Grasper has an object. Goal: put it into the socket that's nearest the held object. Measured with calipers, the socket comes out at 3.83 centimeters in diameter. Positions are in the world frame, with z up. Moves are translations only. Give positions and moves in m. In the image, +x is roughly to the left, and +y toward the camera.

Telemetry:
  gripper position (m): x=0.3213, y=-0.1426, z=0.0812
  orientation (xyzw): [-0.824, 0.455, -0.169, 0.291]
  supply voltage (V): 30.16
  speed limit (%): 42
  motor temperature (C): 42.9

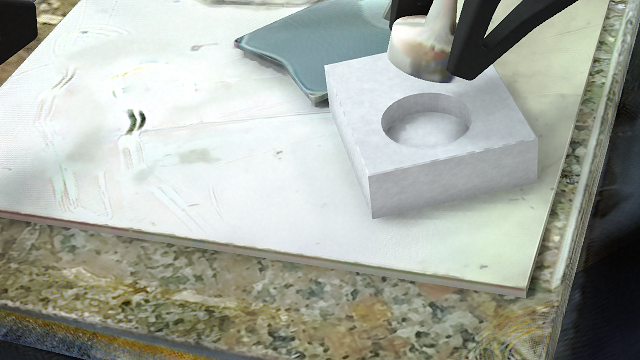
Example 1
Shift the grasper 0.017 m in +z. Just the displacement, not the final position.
x=0.0000, y=0.0000, z=0.0170
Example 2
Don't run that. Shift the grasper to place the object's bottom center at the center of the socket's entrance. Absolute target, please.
x=0.3246, y=-0.1405, z=0.0542
